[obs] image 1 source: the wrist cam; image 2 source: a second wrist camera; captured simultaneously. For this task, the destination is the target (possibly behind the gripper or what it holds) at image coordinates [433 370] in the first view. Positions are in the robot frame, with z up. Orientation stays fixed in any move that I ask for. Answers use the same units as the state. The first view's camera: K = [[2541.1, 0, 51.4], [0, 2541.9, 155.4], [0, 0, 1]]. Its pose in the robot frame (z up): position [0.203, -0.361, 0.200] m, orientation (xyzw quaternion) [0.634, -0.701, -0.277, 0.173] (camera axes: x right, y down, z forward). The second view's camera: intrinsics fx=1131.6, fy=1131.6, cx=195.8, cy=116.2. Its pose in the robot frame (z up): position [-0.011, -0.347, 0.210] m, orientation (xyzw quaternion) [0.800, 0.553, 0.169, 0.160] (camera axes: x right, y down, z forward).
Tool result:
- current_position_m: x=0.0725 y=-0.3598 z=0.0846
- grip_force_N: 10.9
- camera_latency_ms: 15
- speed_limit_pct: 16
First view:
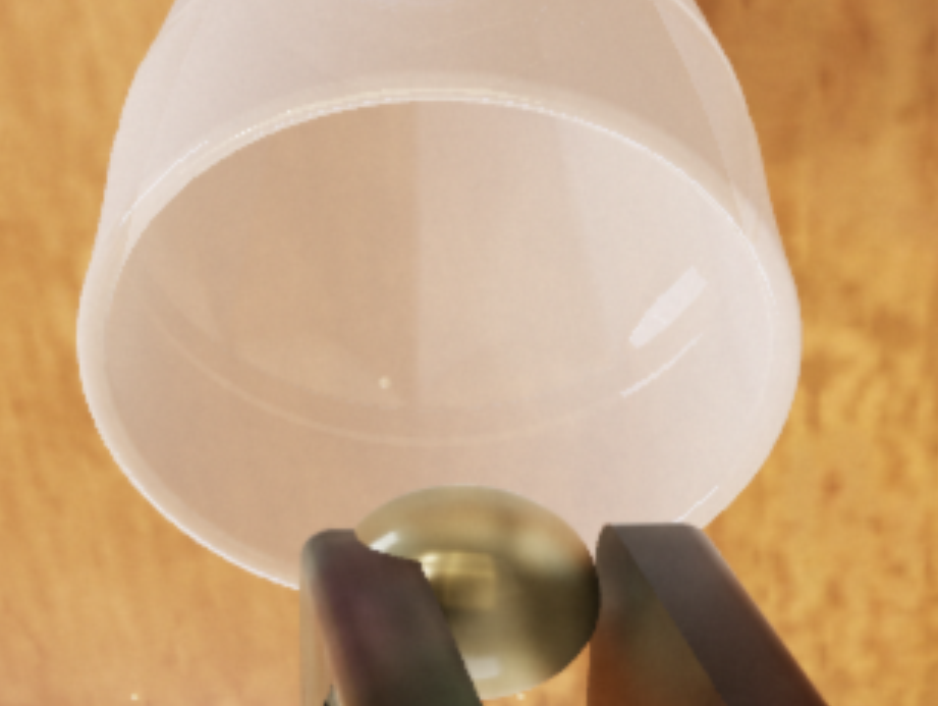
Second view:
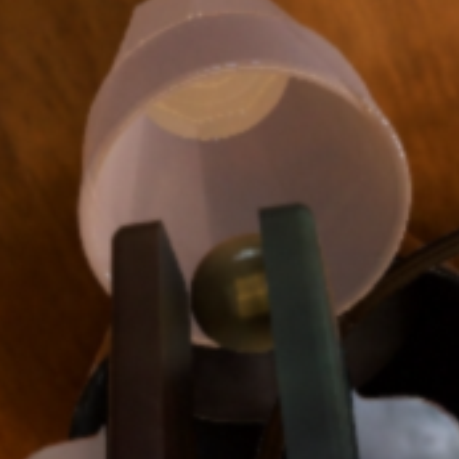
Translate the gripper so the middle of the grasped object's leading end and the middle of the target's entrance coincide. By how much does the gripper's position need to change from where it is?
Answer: x=0.0006 y=0.0019 z=-0.0170
